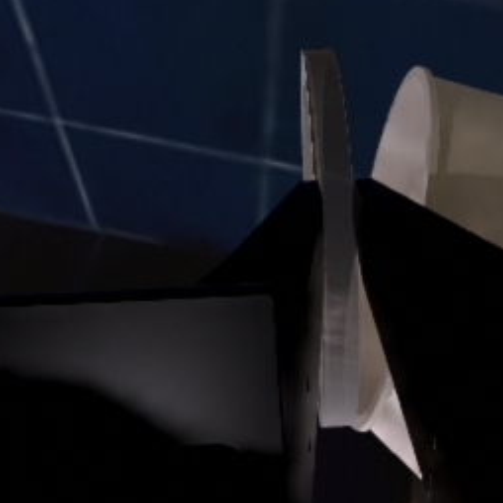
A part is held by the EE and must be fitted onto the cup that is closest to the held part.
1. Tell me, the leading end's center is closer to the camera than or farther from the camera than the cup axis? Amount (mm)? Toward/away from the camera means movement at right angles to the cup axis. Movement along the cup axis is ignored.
Unclear from this view: somewhere between 5.0 mm closer and 13.0 mm farther. I'd look again from closer, or from another side.
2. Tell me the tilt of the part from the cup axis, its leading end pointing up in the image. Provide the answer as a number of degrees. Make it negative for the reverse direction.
14
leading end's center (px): (335, 228)
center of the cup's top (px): (378, 239)
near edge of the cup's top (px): (418, 247)
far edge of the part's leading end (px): (325, 227)
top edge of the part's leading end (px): (326, 57)
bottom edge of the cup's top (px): (347, 418)
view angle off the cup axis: 81 degrees
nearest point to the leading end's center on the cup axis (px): (335, 230)
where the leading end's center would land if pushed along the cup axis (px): (378, 237)
